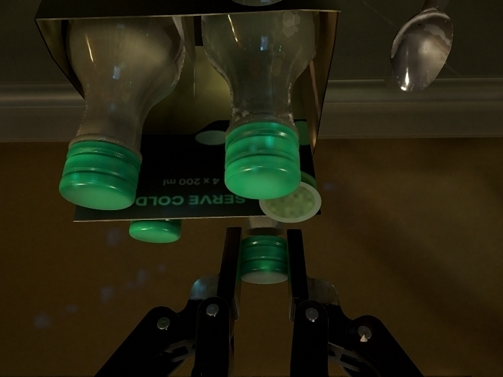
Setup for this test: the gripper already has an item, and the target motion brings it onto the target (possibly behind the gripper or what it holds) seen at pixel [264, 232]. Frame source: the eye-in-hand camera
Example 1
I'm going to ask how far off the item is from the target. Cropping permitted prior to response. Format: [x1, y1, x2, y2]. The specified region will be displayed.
[210, 210, 310, 310]
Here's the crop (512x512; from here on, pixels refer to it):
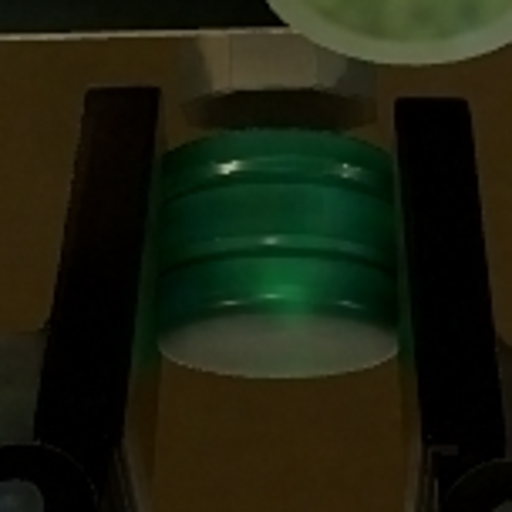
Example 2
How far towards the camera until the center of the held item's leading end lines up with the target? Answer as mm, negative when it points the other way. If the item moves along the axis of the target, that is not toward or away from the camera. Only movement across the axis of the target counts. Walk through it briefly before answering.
Leading end at [277, 174], target at [279, 113]
Gap along the axis ≈ 5.1 mm
Pushed straight on, it lands at [276, 124]
Its miss has a component of 11.2 px away from the camera
Scale that way ≈ 2.82 px/mm
Offset = 11.2 / 2.82 = 4.0 mm
=> 4.0
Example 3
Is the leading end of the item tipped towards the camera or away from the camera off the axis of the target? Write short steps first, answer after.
Leading end at [277, 174]
10 mm back along its center line: [276, 272]
If it were straight, that would be at [279, 276]
The difference has a component of 2.5 px towards the camera
At about 2.03 px/mm, that's 2.5 / 2.03 = 1.2 mm
Its tail end leans asin(1.2 / 10) = 7° that way, so its leading end points away from the camera
=> away
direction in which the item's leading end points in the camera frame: [0.03, -0.85, 0.52]
